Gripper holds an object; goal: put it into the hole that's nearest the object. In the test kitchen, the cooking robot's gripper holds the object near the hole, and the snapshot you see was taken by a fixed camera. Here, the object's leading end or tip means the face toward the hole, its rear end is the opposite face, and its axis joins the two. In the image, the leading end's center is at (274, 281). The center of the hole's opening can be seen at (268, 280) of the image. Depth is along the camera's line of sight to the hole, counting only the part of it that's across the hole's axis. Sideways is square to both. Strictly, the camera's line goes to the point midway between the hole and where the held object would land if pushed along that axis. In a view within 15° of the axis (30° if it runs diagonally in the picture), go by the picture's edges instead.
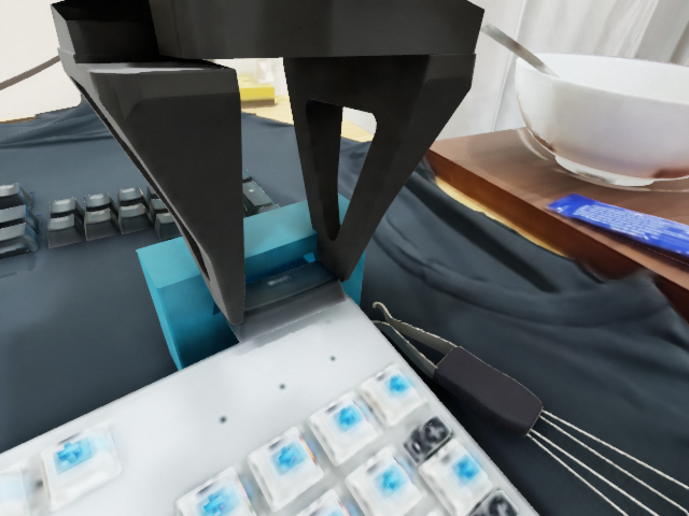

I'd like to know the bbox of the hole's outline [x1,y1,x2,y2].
[212, 253, 317, 314]

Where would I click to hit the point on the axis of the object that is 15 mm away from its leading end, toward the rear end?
(294, 304)

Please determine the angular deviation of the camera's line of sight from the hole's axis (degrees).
46°

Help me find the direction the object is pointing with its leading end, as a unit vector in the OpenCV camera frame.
[-0.59, -0.49, 0.64]

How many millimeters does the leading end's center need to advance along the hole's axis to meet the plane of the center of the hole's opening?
1.0 mm

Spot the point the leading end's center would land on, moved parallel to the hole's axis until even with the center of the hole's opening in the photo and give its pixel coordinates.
(272, 279)

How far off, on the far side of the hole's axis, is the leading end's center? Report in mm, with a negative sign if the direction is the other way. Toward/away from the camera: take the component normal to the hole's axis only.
+0.9

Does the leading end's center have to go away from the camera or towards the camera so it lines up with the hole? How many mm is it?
Towards, 0.9 mm

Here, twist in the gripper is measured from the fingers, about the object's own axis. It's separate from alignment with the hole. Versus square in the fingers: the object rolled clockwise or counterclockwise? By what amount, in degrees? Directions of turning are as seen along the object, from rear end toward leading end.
Clockwise, 1°

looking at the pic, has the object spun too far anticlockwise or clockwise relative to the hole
clockwise

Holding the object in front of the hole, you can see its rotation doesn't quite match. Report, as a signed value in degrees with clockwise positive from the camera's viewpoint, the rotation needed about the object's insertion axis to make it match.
-3 degrees
